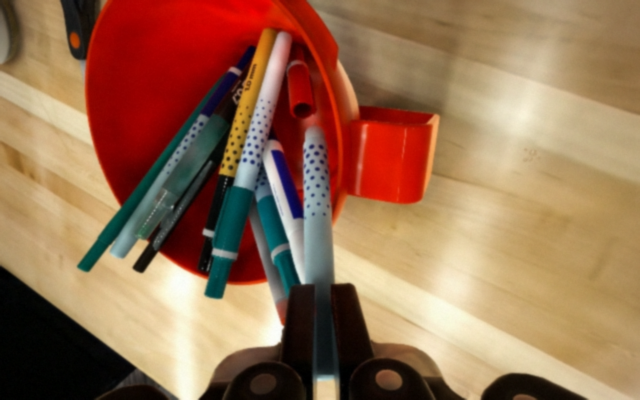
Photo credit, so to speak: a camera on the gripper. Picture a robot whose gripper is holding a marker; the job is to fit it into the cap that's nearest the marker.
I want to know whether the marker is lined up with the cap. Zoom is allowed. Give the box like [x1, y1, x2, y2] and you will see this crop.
[230, 50, 370, 190]
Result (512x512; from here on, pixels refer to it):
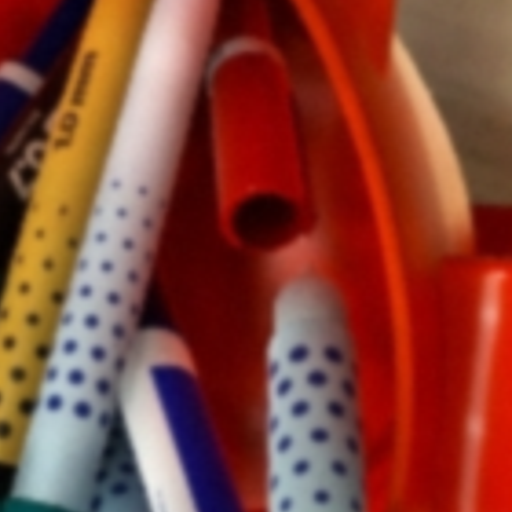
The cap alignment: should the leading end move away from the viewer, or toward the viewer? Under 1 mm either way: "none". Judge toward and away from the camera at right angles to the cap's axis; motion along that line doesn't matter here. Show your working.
Leading end at (309, 261), cap at (266, 221)
Gap along the axis ≈ 15.1 mm
Pushed straight in, it lands at (297, 182)
Its miss has a component of 34.9 px toward the viewer
Scale that way ≈ 6.21 px/mm
Offset = 34.9 / 6.21 = 5.6 mm
Final answer: away
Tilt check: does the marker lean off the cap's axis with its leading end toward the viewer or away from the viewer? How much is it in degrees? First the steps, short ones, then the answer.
Leading end at (309, 261)
30 mm back along its center line: (315, 450)
If it were straight, that would be at (337, 450)
The difference has a component of 2.3 px toward the viewer
At about 5.99 px/mm, that's 2.3 / 5.99 = 0.4 mm
Its rear end leans asin(0.4 / 30) = 1° that way, so its leading end points away from the viewer
Final answer: away, 1 deg
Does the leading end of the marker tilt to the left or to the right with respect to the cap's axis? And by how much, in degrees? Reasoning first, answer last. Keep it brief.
Leading end at (309, 261)
30 mm back along its center line: (315, 450)
If it were straight, that would be at (337, 450)
The difference has a component of 21.5 px to the left
At about 9.34 px/mm, that's 21.5 / 9.34 = 2.3 mm
Its rear end leans asin(2.3 / 30) = 4° that way, so its leading end points to the right
Final answer: right, 4 deg
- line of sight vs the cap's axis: 40 deg
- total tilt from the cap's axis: 4 deg
